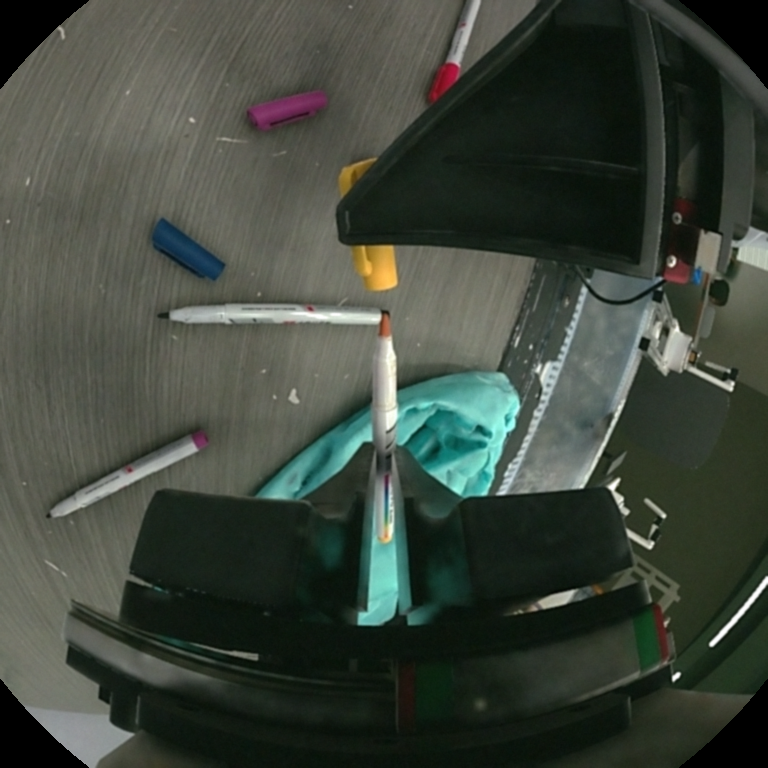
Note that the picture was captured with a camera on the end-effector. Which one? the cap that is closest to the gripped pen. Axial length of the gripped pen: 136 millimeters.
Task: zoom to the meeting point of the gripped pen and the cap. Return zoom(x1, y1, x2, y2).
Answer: zoom(310, 230, 480, 400)
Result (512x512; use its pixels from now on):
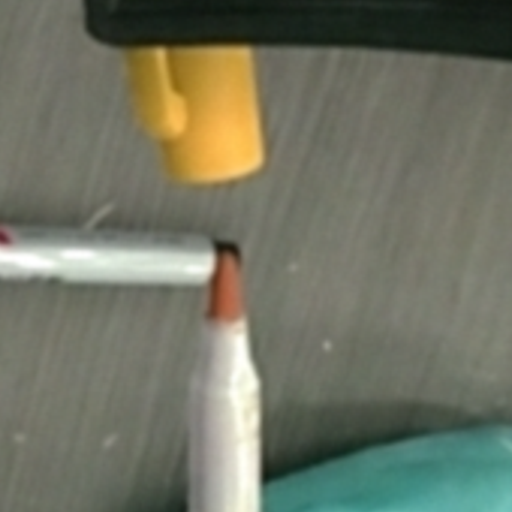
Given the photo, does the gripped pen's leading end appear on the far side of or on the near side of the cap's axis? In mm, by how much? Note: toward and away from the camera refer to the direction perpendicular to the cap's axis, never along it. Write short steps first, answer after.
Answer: Leading end at x=224, y=253, cap at x=213, y=167
Gap along the axis ≈ 8.5 mm
Pushed straight in, it lands at x=213, y=178
Its miss has a component of 10.7 px to the near side
Scale that way ≈ 2.53 px/mm
Offset = 10.7 / 2.53 = 4.2 mm
So: 4.2 mm to the near side
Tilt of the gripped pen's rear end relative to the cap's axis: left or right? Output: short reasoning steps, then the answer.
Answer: Leading end at x=224, y=253
30 mm back along its center line: x=224, y=482
If it were straight, that would be at x=258, y=484
The difference has a component of 33.5 px left
At about 8.2 px/mm, that's 33.5 / 8.2 = 4.1 mm
Its rear end leans asin(4.1 / 30) = 8° that way, so its leading end points right
So: left
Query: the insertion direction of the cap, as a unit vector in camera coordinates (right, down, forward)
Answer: [-0.14, -0.83, -0.53]
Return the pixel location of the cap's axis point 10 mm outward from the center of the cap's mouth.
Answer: x=226, y=252
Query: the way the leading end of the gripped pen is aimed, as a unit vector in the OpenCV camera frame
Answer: [0.00, -0.83, -0.56]
